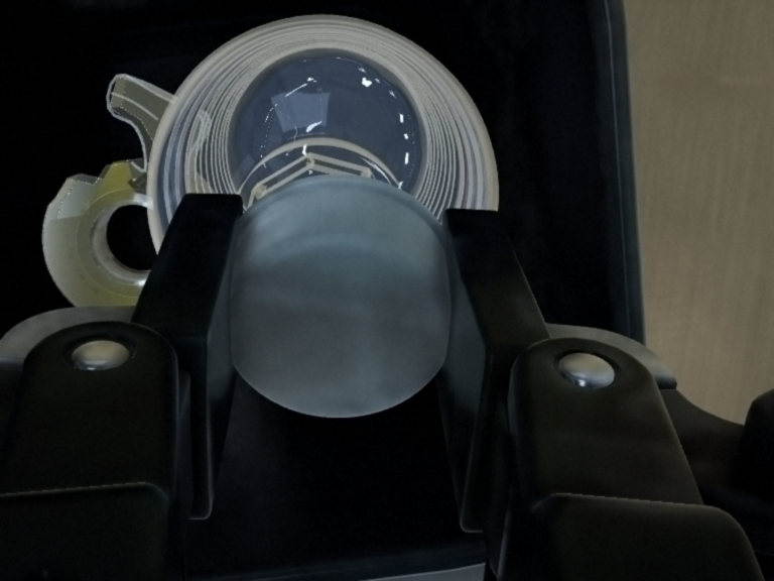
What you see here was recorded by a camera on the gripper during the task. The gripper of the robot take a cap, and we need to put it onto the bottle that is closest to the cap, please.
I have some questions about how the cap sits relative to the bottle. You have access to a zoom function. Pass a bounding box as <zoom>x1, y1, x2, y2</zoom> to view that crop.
<zoom>120, 60, 500, 440</zoom>
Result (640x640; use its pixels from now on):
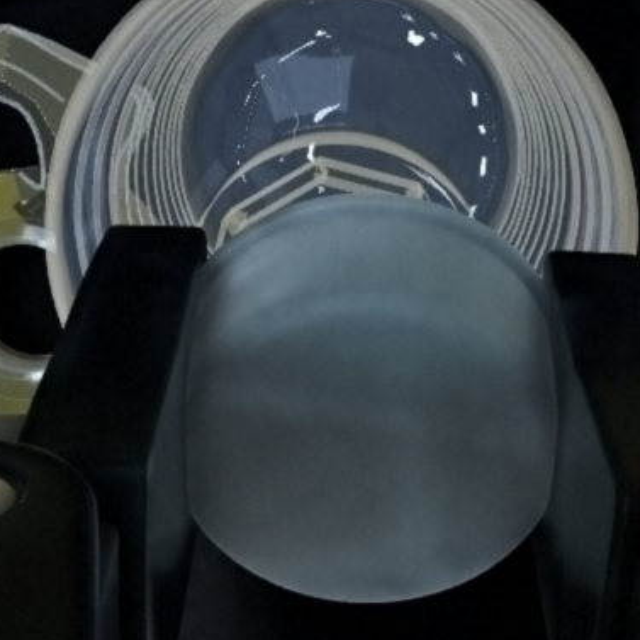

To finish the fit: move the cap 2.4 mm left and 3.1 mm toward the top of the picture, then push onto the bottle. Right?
Not yet. Swing the cap's tail end 23° toward the top of the picture, pivoting on its leading end. Then make that move, and guide it straight on.
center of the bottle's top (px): (338, 306)
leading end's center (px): (369, 363)
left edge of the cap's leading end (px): (172, 363)
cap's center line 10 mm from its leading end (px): (367, 446)
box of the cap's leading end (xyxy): [171, 191, 564, 512]
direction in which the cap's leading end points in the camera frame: [-0.03, -0.59, 0.81]
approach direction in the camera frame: [-0.06, -0.22, 0.97]

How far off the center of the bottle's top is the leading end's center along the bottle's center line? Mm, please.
Unclear when looking along the axis: about 4 to 17 mm. A side view would help.
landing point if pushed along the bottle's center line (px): (368, 345)
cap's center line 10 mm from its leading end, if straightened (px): (370, 393)
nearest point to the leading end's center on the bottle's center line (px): (336, 322)
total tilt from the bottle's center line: 23°
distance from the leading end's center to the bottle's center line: 3.9 mm
